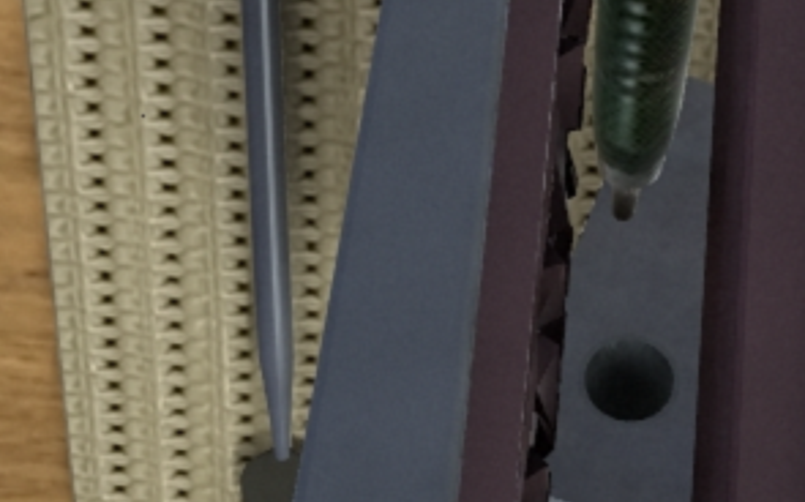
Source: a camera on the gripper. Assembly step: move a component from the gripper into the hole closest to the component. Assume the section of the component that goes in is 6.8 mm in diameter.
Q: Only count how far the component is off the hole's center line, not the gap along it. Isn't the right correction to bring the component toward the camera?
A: No
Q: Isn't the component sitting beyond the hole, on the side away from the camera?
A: No
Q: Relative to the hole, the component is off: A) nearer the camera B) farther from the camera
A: A
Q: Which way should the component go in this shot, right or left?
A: It should go right.
